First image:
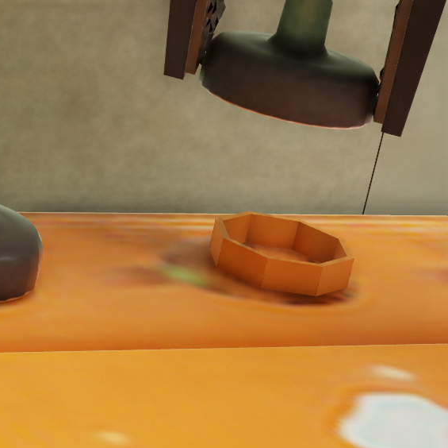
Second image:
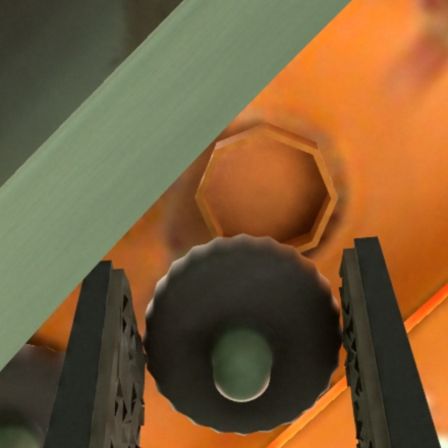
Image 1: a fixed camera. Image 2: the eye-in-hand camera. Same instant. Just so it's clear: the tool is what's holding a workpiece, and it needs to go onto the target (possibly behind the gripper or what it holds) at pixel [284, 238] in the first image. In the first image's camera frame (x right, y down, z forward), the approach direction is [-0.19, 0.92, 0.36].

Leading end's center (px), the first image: x=283, y=102
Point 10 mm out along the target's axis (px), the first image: x=295, y=194
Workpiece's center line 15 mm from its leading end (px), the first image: x=302, y=31
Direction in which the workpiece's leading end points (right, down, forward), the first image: [-0.21, 0.93, 0.30]
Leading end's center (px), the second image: x=244, y=325
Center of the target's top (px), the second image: x=266, y=198
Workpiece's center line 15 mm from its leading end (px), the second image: x=242, y=358
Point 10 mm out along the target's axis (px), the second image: x=266, y=213
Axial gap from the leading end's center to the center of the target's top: 32.4 mm
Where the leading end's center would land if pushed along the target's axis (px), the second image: x=247, y=262
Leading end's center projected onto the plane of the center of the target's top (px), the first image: x=249, y=251

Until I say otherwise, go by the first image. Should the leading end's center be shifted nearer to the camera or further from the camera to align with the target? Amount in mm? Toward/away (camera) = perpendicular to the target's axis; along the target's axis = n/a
Further, 13.6 mm

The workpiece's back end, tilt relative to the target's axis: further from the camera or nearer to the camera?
Further

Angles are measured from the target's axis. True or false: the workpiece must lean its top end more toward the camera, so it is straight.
True

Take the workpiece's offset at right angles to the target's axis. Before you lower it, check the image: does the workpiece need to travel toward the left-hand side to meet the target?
No

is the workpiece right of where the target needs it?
no

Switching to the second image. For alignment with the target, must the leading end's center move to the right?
Yes
